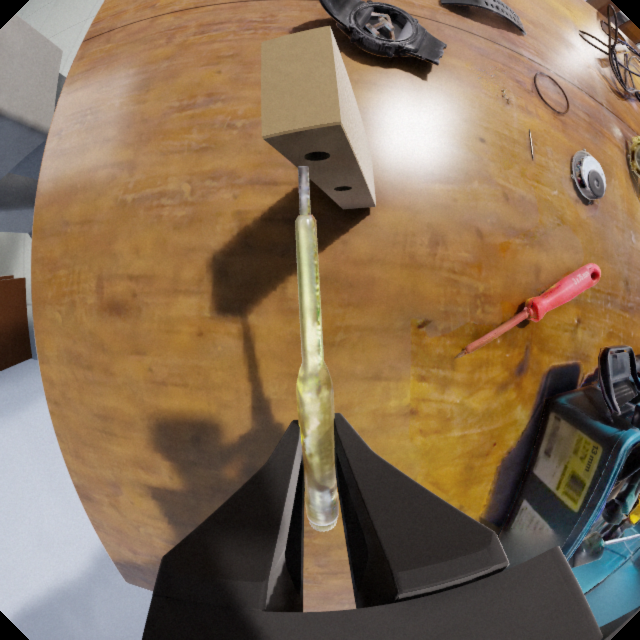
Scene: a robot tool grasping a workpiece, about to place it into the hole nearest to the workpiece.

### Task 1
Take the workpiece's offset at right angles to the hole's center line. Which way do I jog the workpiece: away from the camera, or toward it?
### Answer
toward
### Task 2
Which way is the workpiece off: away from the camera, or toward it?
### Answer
away
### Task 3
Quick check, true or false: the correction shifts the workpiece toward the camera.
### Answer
True
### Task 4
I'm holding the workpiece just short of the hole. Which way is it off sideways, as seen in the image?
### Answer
Left.
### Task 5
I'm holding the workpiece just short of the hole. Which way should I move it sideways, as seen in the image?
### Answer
Right.
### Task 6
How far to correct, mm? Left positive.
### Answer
-4 mm
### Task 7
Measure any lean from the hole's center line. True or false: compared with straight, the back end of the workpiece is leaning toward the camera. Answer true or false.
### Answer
false
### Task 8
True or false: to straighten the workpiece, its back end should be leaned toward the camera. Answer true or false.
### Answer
true
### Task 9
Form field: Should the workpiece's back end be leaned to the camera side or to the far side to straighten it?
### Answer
The back end should be leaned 7.6° to the camera side.
